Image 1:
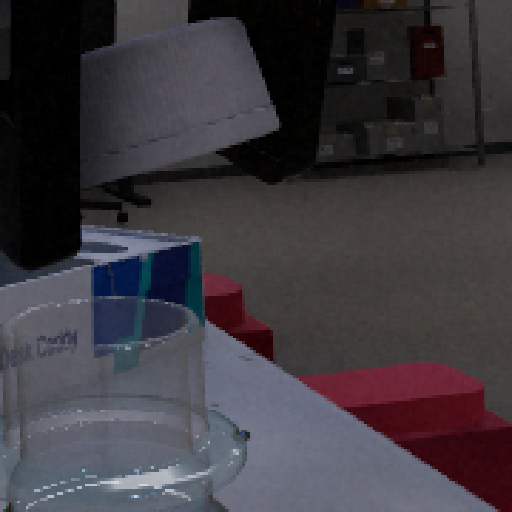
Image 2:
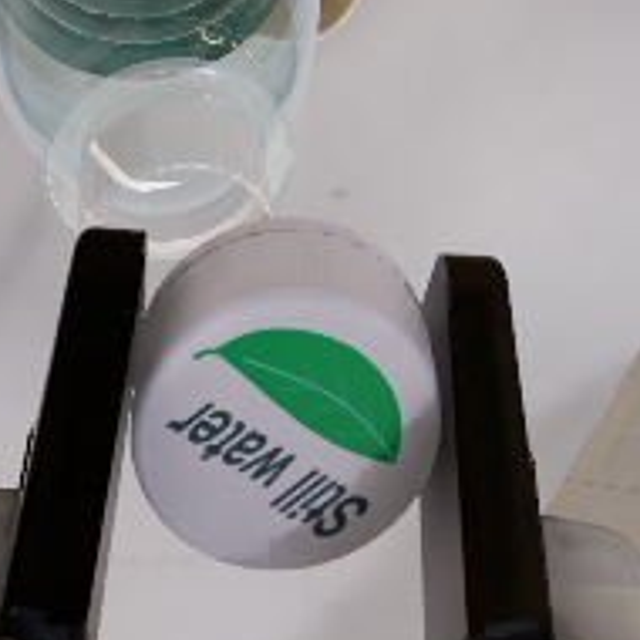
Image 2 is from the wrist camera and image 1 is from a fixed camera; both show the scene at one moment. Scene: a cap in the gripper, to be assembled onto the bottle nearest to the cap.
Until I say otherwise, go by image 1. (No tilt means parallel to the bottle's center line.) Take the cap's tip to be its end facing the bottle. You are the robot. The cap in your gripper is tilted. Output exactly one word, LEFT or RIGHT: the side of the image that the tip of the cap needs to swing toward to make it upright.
LEFT
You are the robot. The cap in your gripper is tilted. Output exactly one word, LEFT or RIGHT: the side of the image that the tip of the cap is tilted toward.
RIGHT
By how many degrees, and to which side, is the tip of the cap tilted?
13° to the right
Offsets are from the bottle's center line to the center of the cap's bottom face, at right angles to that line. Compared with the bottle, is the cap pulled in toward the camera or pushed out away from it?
Pushed out
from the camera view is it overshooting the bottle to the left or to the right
to the right
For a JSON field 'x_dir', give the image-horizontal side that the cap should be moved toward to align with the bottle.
left
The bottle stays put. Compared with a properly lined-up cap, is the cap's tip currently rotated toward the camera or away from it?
The tip is rotated 5° toward the camera.
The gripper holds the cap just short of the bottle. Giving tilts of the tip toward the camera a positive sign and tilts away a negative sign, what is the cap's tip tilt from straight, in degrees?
+5°
